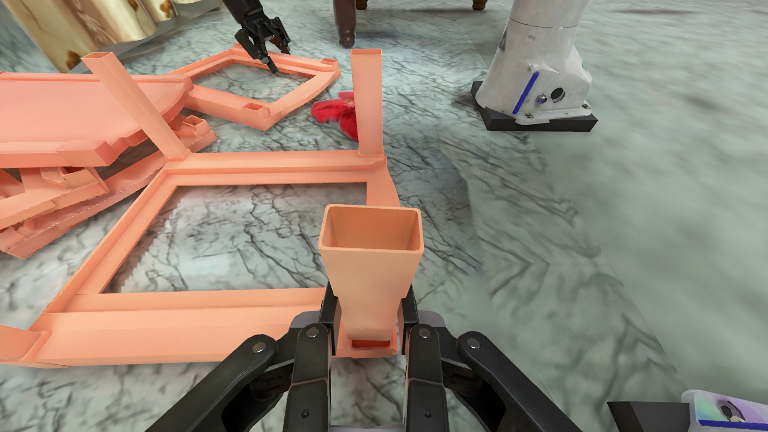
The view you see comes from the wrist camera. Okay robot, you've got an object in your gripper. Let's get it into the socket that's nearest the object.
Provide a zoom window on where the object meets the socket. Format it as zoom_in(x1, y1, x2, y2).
zoom_in(310, 240, 450, 380)
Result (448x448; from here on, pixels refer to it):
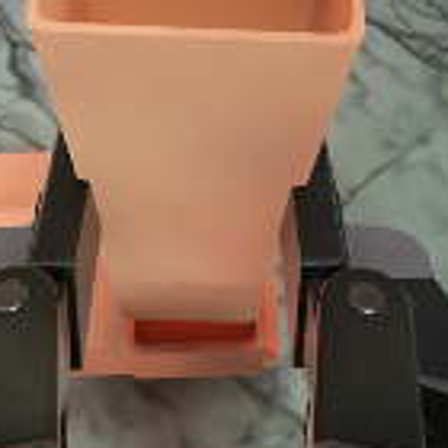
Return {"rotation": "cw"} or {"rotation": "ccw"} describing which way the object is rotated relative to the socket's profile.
{"rotation": "cw"}
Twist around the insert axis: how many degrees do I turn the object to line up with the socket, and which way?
3°, counterclockwise
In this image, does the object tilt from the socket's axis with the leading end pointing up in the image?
yes
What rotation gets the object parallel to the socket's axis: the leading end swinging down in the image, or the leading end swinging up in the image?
down
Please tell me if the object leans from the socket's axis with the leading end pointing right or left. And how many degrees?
3° left
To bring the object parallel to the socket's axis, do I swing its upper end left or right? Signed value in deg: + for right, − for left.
-3
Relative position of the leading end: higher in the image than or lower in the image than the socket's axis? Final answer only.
higher
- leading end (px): (190, 280)
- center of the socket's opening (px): (191, 303)
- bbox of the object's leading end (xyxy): [121, 240, 255, 322]
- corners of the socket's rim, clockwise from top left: (126, 266), (256, 262), (260, 342), (122, 347)
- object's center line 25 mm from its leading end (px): (191, 257)
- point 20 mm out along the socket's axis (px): (187, 284)
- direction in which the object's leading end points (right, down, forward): [-0.05, 0.60, 0.80]
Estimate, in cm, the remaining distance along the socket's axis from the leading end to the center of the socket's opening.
Can't tell exactly from nearly end-on: probably 0 to 0.7 cm. A side view would settle it.
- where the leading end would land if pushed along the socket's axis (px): (191, 284)
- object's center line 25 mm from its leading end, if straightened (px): (185, 254)
